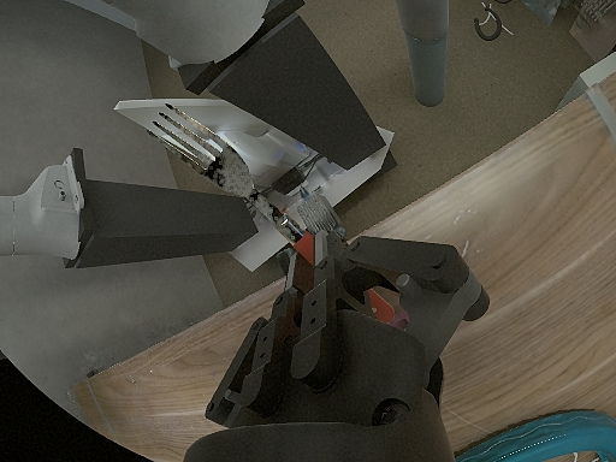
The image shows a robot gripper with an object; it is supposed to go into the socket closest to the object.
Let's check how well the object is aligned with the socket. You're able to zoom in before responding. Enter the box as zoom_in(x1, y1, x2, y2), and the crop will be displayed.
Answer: zoom_in(320, 250, 450, 380)
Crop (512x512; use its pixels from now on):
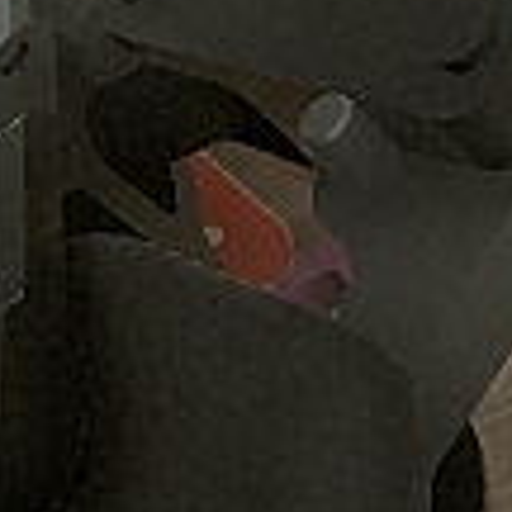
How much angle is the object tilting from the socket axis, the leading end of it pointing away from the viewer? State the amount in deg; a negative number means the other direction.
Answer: 3
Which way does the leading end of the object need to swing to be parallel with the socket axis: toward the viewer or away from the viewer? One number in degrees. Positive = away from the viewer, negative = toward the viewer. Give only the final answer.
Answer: -3
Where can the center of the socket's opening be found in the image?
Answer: (303,308)
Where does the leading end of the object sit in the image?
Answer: (269,277)
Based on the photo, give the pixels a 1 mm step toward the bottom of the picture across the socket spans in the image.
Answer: 5.5
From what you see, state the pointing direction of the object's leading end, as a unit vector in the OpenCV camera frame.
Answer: [0.71, 0.67, 0.24]
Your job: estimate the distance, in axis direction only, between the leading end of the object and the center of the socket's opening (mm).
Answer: 11.7 mm
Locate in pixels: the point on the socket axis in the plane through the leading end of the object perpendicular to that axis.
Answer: (266,273)
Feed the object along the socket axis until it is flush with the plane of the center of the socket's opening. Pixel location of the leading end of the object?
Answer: (306,312)
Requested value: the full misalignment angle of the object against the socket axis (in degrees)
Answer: 3°
